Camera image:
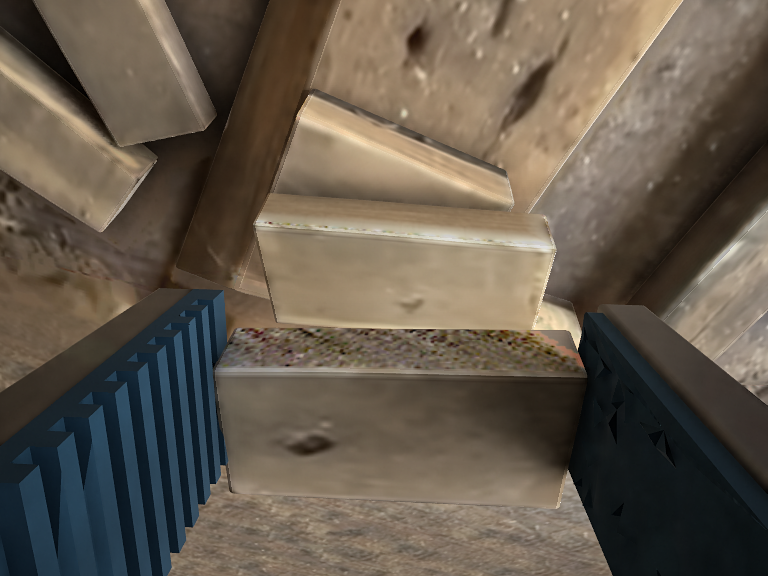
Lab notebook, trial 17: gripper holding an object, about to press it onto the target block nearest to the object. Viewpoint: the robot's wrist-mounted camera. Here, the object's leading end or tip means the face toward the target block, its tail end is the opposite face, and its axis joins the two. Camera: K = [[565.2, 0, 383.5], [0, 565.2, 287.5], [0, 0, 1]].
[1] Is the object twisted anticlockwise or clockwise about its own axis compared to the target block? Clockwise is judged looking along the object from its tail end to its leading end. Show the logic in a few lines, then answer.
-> Across its leading end, its midline runs from (238, 385) to (557, 395)
Matched to the target block, that would run from (237, 378) to (556, 402)
So it's rolled about 3° anticlockwise
Answer: Anticlockwise
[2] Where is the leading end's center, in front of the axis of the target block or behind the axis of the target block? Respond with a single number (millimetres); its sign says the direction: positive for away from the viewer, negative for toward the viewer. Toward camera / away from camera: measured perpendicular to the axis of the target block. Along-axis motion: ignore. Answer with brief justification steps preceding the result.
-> Leading end at (394, 390), target block at (400, 287)
Gap along the axis ≈ 26.2 mm
Pushed straight on, it lands at (401, 284)
Its miss has a component of 2.4 px toward the viewer
Scale that way ≈ 4.34 px/mm
Offset = 2.4 / 4.34 = 0.6 mm
Answer: -0.6
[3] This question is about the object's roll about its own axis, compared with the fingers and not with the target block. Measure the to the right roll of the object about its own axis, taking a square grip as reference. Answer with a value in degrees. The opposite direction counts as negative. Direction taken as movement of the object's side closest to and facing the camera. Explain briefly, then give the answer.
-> Across its leading end, its midline runs from (238, 385) to (557, 395)
Square in the fingers, that would run from (237, 381) to (557, 399)
So it's rolled about 2° to the left
Answer: -2
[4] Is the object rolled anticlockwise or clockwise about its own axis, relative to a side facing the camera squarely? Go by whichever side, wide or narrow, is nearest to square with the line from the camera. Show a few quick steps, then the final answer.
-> Across its leading end, its midline runs from (238, 385) to (557, 395)
Square to the camera, that would run from (237, 375) to (555, 405)
So it's rolled about 4° anticlockwise
Answer: Anticlockwise
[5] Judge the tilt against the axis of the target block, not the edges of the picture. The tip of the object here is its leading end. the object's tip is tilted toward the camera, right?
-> no
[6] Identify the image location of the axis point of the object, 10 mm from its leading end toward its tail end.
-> (390, 440)
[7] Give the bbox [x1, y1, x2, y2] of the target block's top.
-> [252, 224, 559, 343]
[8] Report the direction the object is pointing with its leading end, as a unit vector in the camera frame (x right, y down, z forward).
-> [0.07, -0.51, 0.86]
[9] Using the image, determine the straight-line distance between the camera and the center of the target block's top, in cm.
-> 10.5 cm
